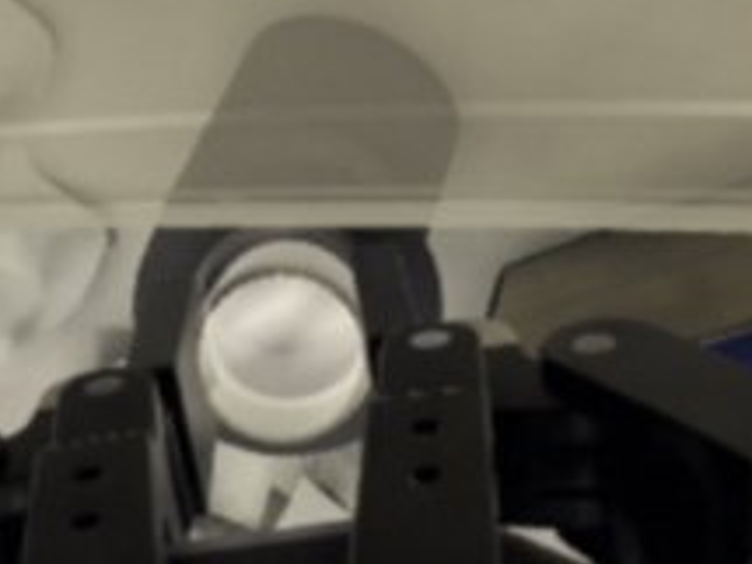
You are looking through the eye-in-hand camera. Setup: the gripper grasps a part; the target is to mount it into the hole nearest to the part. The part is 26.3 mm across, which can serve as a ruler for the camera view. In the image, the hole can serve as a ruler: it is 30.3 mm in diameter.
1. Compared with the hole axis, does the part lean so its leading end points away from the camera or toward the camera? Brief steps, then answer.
If it were straight, the part would be seen about 17° from end-on
It's seen about 7° from end-on
Its tail end leans 17 - 7 = 10° toward the camera, so its leading end points away from the camera
Answer: Away

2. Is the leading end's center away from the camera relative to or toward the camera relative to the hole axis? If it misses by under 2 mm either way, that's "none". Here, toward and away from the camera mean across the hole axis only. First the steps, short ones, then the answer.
Leading end at (288, 321), hole at (288, 314)
Gap along the axis ≈ 4.6 mm
Pushed straight in, it lands at (288, 312)
Its miss has a component of 1.6 px toward the camera
Scale that way ≈ 5.69 px/mm
Offset = 1.6 / 5.69 = 0.3 mm
Answer: none

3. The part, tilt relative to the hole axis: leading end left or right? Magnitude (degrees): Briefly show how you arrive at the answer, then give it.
Leading end at (288, 321)
30 mm back along its center line: (283, 347)
If it were straight, that would be at (290, 384)
The difference has a component of 6.0 px left
At about 7.06 px/mm, that's 6.0 / 7.06 = 0.8 mm
Its tail end leans asin(0.8 / 30) = 2° that way, so its leading end points right
Answer: Right, 2°
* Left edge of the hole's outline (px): (197, 316)
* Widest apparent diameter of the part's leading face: 160 px
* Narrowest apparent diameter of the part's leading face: 157 px
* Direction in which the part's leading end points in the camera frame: [0.03, -0.18, 0.98]
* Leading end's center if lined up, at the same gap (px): (288, 322)
